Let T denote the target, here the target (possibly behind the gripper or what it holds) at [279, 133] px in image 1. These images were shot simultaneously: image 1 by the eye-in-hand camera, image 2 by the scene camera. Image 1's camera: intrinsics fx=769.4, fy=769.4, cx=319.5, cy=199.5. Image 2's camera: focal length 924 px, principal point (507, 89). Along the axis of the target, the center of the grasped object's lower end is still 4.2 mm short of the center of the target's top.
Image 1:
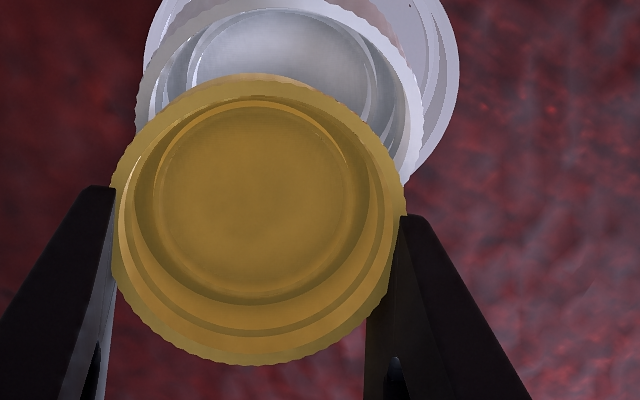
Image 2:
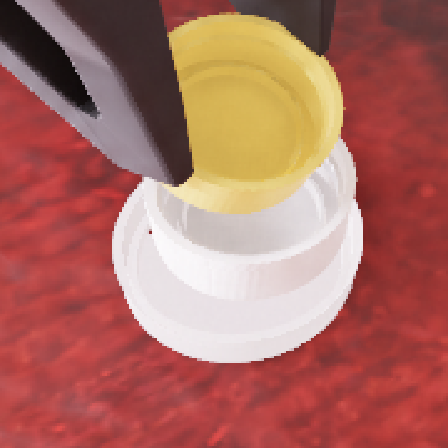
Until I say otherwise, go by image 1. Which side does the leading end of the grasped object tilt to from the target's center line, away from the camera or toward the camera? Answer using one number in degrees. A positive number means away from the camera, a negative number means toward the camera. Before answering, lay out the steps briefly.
Leading end at (253, 194)
10 mm back along its center line: (257, 222)
If it were straight, that would be at (249, 245)
The difference has a component of 21.5 px toward the camera
At about 7.28 px/mm, that's 21.5 / 7.28 = 3.0 mm
Its tail end leans asin(3.0 / 10) = 17° that way, so its leading end points away from the camera
Answer: 17

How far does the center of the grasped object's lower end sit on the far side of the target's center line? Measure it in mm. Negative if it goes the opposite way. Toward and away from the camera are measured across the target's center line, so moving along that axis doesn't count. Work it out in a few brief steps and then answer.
Image 1: leading end at (253, 194), target at (279, 133)
Image 2: leading end at (231, 134), target at (252, 176)
Let g be the gap along the axis, d the offset away from image 1's camera, and s the offset to the right in image 1
s ≈ -2.7 mm
In image 1 it looks 7.5 mm out along the axis: 0.49 g + 0.87 d + 0.02 s = 7.5
In image 2 it looks -3.5 mm across the axis (right is positive): -0.8 d - 0.6 s = -3.5
Solving: g = 4.1 mm, d = 6.4 mm
Answer: 6.4

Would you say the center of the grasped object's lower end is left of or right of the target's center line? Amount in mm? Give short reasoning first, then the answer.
Leading end at (253, 194), target at (279, 133)
Gap along the axis ≈ 4.2 mm
Pushed straight on, it lands at (255, 176)
Its miss has a component of 21.6 px left
Scale that way ≈ 8.12 px/mm
Offset = 21.6 / 8.12 = 2.7 mm
Answer: left, 2.7 mm

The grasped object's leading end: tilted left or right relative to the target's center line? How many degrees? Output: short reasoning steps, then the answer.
Leading end at (253, 194)
10 mm back along its center line: (257, 222)
If it were straight, that would be at (249, 245)
The difference has a component of 6.9 px right
At about 9.15 px/mm, that's 6.9 / 9.15 = 0.8 mm
Its tail end leans asin(0.8 / 10) = 5° that way, so its leading end points left
Answer: left, 5°
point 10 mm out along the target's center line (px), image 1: (277, 178)
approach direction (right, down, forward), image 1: [-0.02, -0.57, 0.82]
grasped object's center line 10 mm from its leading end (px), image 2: (242, 106)
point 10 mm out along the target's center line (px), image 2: (252, 138)
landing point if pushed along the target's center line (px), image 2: (231, 150)

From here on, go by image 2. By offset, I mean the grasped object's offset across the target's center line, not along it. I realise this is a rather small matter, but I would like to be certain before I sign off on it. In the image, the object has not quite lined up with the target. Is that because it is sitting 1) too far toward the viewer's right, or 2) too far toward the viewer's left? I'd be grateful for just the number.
2

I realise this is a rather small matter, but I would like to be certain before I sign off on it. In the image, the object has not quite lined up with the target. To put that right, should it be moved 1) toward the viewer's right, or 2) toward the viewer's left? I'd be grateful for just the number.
1
